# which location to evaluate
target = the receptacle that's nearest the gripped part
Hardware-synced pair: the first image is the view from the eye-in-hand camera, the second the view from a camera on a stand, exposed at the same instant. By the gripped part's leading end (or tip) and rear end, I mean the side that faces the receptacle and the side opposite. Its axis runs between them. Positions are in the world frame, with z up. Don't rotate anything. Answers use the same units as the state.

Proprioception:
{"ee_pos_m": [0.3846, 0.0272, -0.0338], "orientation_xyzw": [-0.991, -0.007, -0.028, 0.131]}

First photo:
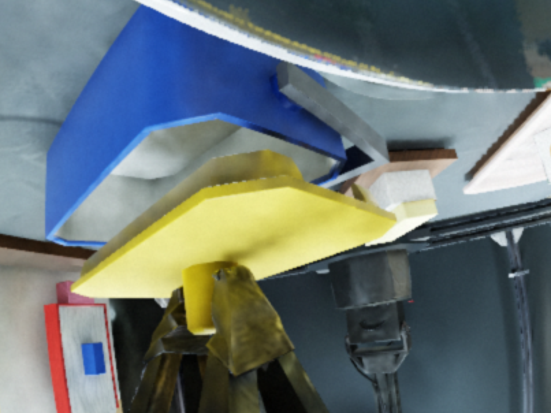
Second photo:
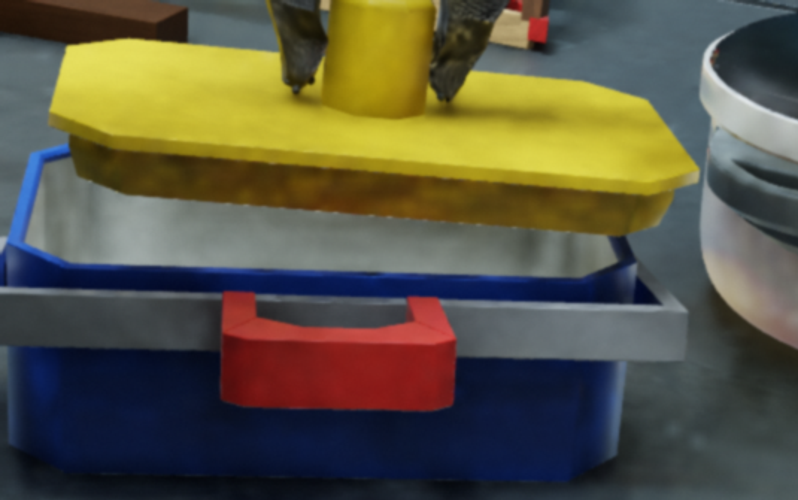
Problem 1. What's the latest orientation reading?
[-0.991, -0.007, -0.028, 0.131]
